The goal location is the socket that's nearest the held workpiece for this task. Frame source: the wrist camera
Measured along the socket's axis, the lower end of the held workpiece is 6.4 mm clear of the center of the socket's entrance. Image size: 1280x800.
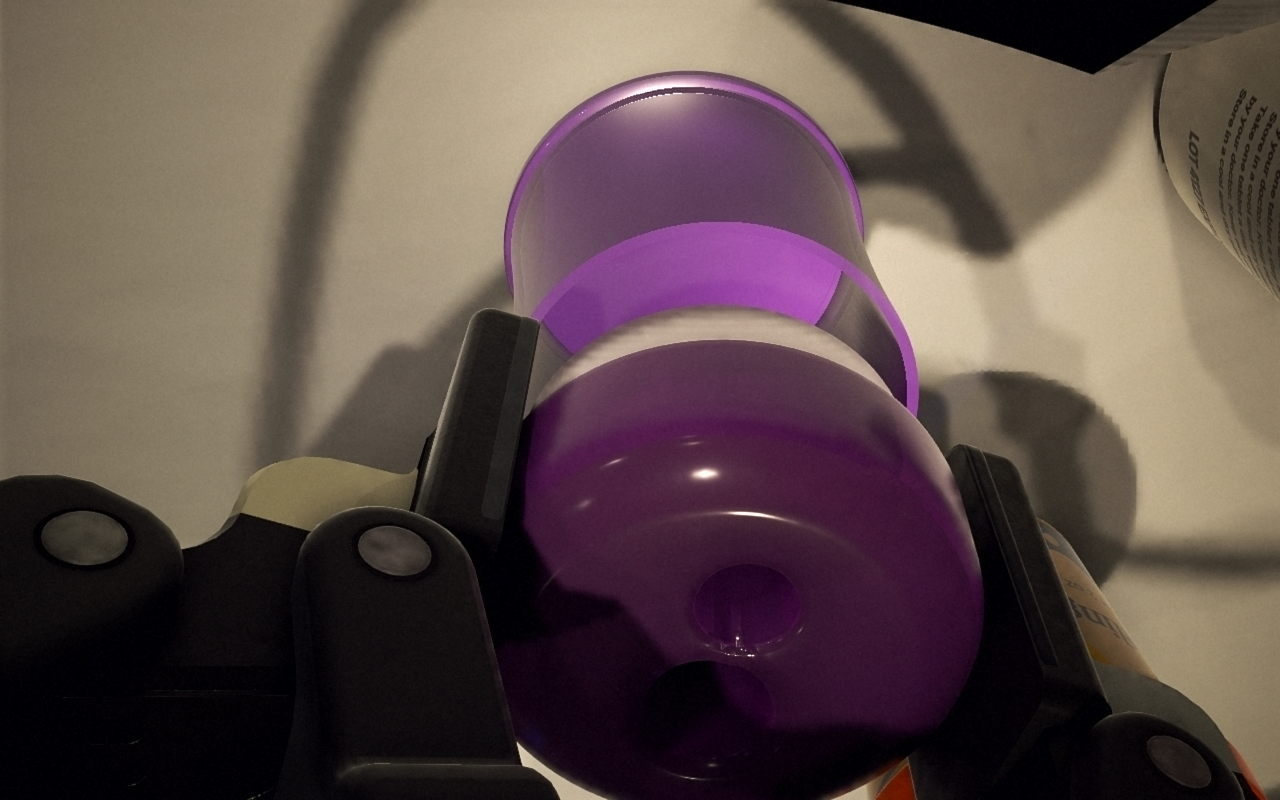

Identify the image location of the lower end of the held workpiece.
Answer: [713, 478]
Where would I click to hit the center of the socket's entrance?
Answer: [710, 414]
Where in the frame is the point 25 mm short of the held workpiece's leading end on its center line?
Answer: [721, 646]
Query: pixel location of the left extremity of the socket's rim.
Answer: [515, 444]
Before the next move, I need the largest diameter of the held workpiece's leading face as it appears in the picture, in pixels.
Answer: 394 px
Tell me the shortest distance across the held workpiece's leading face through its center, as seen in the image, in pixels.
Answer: 323 px
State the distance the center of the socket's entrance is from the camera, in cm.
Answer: 14.1 cm
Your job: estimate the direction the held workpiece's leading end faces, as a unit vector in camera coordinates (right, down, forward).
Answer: [0.02, -0.52, 0.85]
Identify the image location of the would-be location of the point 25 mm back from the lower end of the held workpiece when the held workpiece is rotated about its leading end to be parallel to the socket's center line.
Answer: [738, 644]
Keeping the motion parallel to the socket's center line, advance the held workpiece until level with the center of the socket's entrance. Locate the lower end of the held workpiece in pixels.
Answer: [708, 444]
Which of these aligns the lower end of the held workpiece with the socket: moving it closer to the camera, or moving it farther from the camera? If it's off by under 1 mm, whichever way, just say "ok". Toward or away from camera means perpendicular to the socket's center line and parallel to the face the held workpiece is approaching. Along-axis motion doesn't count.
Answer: Closer
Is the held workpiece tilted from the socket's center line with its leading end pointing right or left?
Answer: Right
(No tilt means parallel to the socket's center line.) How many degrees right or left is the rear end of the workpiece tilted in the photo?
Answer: 3° left.
